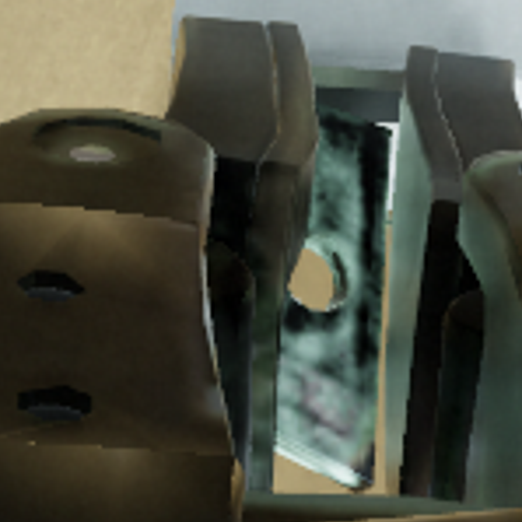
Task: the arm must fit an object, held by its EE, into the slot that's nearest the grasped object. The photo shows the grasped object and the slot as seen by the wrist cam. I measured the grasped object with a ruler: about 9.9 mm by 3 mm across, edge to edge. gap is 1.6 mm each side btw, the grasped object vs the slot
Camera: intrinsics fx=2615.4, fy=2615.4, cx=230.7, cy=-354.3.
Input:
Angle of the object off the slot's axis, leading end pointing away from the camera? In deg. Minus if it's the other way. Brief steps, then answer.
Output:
If it were straight, the object would be seen about 68° from end-on
It's seen about 70° from end-on
Its tail end leans 70 - 68 = 2° farther from the camera, so its leading end points closer to the camera
So: -2
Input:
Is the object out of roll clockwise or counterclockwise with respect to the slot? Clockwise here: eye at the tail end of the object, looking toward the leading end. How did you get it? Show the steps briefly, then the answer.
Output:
Across its leading end, its midline runs from (258, 87) to (386, 115)
Matched to the slot, that would run from (252, 96) to (393, 106)
So it's rolled about 21° clockwise
So: Clockwise
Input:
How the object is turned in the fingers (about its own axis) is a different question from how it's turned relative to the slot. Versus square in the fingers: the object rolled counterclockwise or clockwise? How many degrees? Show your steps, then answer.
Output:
Across its leading end, its midline runs from (258, 87) to (386, 115)
Square in the fingers, that would run from (252, 96) to (393, 107)
So it's rolled about 20° clockwise
So: 20 degrees clockwise
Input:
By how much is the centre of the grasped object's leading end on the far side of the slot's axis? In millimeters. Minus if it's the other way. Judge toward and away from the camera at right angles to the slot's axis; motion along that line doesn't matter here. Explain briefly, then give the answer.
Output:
Leading end at (323, 101), slot at (319, 102)
Gap along the axis ≈ 1.0 mm
Pushed straight in, it lands at (323, 87)
Its miss has a component of 14.5 px closer to the camera
Scale that way ≈ 5.37 px/mm
Offset = 14.5 / 5.37 = 2.7 mm
So: -2.7
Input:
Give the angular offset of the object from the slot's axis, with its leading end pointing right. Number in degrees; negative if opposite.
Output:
0
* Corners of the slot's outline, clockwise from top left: (228, 79), (414, 92), (408, 124), (227, 112)
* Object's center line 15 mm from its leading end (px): (310, 315)
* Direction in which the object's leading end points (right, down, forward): [0.07, -0.86, 0.50]
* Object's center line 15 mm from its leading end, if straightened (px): (312, 314)
